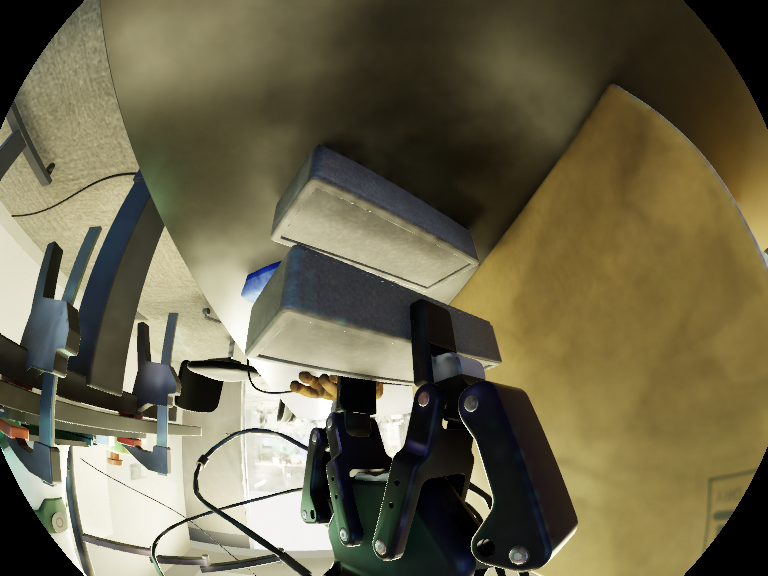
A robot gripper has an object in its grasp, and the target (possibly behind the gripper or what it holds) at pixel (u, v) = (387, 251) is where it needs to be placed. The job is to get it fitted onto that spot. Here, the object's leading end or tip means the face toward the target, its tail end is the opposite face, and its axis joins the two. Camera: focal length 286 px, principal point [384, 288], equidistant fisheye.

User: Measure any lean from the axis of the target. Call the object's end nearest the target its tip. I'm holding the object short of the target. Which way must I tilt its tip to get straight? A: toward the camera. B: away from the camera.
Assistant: A

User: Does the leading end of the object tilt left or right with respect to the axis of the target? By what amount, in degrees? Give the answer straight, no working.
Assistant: 0 degrees

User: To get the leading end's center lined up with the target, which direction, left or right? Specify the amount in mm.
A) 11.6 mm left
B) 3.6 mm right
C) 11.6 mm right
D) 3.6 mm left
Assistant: B
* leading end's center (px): [386, 314]
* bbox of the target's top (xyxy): [267, 174, 482, 293]

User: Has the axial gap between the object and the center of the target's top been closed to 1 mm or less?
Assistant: no
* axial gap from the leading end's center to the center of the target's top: 39.9 mm
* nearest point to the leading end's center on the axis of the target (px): [393, 314]
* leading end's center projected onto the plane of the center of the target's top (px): [381, 251]
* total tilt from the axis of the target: 6 degrees
